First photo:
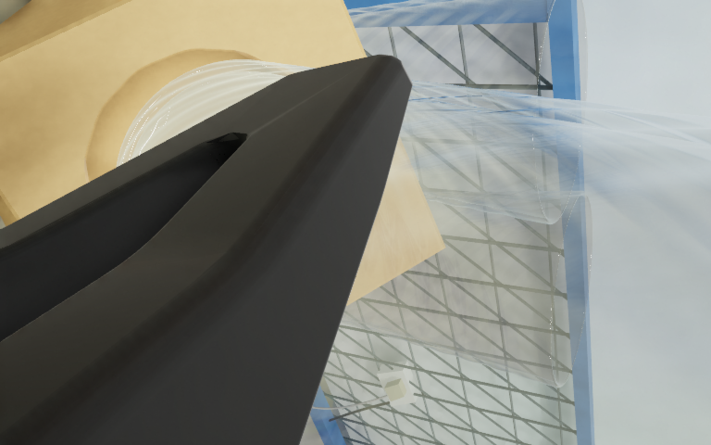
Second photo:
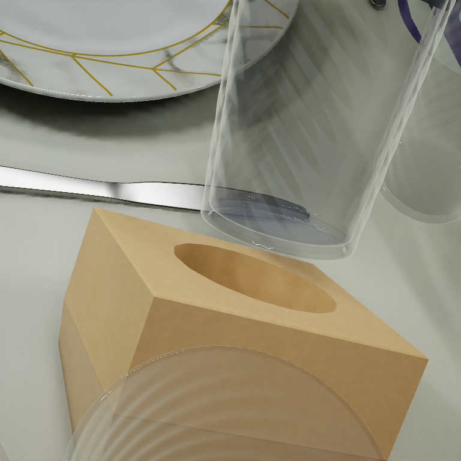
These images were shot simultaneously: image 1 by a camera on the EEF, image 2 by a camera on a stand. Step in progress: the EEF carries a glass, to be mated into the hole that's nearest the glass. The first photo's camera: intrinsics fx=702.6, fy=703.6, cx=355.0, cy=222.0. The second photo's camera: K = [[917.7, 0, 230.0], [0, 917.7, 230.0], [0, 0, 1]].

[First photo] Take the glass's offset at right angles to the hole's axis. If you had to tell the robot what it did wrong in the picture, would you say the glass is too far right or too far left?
I'd say it's too far right.

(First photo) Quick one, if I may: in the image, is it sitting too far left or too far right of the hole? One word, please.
right

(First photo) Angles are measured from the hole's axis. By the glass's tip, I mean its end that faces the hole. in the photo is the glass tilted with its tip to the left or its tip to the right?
left

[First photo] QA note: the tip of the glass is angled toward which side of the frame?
Left

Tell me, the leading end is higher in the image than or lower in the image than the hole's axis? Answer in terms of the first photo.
Higher

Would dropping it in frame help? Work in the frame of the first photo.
Yes

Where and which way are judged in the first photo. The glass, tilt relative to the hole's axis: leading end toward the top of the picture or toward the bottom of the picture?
Up

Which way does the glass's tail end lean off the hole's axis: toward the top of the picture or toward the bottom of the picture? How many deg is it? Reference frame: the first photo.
Down, 5°
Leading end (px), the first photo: (240, 181)
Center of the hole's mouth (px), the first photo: (215, 173)
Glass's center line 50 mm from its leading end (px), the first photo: (314, 258)
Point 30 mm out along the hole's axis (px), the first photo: (236, 199)
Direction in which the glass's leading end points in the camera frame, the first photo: [-0.40, -0.33, 0.86]
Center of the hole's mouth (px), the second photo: (255, 276)
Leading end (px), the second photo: (276, 232)
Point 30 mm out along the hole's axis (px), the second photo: (283, 200)
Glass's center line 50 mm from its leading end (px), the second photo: (313, 97)
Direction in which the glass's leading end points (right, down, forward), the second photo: [-0.24, 0.94, 0.25]
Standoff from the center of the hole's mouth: 18.7 mm
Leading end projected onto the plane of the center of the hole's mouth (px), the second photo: (259, 279)
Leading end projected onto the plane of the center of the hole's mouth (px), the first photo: (227, 166)
